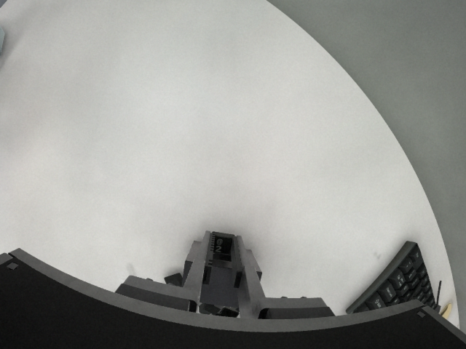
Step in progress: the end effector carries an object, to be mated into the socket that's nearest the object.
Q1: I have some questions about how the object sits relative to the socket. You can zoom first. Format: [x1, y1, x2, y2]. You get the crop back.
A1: [170, 190, 270, 290]
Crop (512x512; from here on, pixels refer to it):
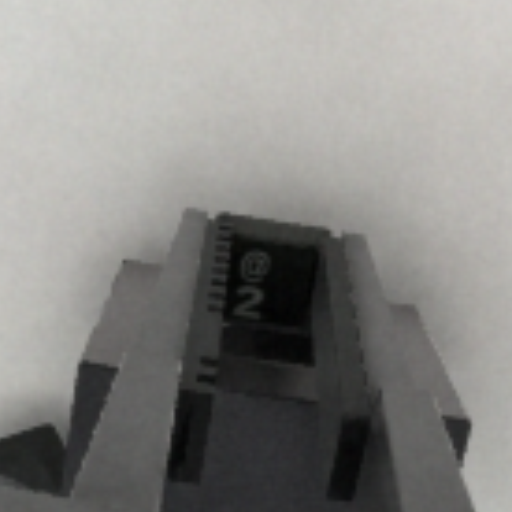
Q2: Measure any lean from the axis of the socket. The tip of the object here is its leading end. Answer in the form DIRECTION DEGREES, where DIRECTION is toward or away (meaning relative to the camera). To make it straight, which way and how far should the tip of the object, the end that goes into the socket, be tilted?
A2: toward 4.0
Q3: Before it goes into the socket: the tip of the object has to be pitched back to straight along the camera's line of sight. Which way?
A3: Toward the lens
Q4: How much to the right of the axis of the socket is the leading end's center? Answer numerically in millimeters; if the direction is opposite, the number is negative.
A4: -3.7
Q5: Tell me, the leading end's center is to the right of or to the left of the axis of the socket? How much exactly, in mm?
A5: left, 3.7 mm
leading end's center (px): (256, 331)
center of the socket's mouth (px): (278, 342)
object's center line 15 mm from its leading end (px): (271, 244)
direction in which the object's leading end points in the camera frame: [-0.17, 0.99, 0.02]
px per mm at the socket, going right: 6.4
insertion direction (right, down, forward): [-0.18, 0.98, -0.05]
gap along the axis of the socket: 1.2 mm
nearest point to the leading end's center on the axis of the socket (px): (279, 335)
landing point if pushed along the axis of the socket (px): (255, 338)
